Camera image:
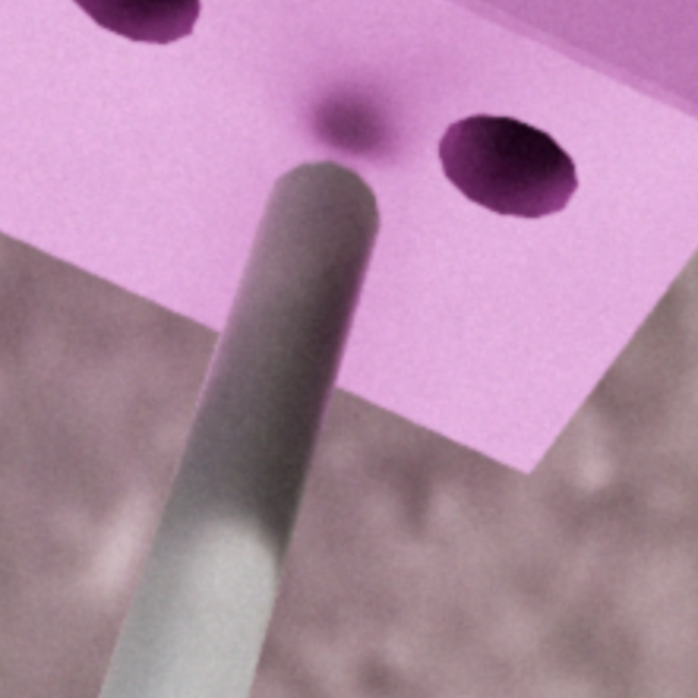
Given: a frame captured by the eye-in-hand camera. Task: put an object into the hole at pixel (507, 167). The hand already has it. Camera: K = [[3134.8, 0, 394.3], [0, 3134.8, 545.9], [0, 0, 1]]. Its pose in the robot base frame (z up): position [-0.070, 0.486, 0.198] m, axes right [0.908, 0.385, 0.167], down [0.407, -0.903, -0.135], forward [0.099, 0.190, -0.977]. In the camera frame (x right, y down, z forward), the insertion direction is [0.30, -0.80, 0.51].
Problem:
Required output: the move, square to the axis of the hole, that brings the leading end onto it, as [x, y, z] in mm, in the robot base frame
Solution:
[6.8, 0.9, 2.5]
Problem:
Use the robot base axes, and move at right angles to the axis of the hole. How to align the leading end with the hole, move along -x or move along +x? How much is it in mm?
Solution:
+x, 6.8 mm
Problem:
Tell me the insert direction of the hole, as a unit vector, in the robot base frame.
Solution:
[0.00, 0.94, -0.34]
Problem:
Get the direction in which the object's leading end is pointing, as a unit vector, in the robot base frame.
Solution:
[-0.06, 0.85, -0.52]
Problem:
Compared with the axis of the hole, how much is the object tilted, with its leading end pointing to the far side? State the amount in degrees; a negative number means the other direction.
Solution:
11.1
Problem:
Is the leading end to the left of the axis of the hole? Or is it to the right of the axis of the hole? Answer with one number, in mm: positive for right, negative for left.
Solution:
-7.0
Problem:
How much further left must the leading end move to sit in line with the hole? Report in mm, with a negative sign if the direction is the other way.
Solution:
-7.0
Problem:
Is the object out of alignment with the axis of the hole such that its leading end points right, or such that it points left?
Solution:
left
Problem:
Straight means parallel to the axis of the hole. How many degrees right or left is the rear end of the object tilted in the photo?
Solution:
4.4° right.
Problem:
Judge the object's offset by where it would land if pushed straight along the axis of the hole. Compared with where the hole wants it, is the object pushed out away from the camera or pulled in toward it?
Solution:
Pushed out
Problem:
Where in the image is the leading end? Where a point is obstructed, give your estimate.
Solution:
(329, 190)
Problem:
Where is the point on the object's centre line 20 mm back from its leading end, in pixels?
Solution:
(232, 508)
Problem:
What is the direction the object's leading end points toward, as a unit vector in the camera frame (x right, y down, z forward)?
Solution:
[0.18, -0.72, 0.67]
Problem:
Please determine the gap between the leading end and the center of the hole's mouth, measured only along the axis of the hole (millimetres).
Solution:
3.3 mm
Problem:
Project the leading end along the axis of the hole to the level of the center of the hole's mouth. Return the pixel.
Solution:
(352, 135)
